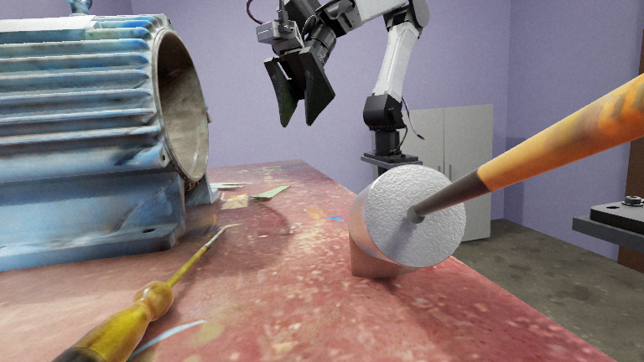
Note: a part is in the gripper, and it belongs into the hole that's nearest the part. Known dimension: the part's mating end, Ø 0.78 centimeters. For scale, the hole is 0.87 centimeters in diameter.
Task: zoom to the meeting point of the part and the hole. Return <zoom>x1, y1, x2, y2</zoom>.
<zoom>370, 170, 470, 270</zoom>
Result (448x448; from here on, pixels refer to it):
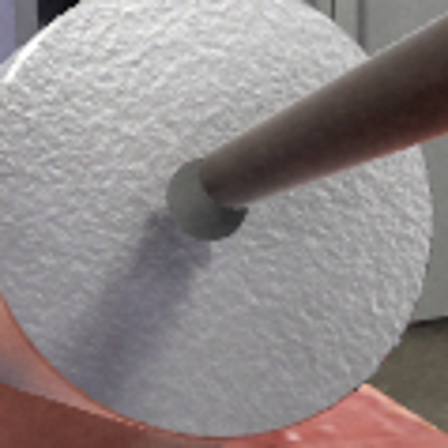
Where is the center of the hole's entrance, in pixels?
(207, 199)
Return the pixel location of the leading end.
(223, 179)
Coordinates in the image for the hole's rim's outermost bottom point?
(218, 240)
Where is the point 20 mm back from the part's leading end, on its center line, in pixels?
(316, 136)
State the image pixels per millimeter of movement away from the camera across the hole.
9.2
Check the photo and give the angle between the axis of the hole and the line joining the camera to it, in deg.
21
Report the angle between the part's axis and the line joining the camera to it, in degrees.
26
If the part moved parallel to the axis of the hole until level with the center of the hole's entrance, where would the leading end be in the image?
(210, 182)
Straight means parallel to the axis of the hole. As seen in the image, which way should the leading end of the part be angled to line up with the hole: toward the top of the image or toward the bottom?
top
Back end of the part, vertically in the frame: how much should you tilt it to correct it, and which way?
5°, down
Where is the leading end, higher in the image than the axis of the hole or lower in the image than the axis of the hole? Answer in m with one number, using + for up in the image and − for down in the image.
0.0016
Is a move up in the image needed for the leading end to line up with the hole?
No
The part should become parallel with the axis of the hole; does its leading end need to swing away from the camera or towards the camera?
Away
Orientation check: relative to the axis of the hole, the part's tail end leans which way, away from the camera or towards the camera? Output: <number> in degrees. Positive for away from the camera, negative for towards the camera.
4
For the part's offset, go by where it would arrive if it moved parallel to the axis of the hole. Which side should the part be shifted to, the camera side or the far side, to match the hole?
The camera side, 0.8 mm.
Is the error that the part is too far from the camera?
Yes
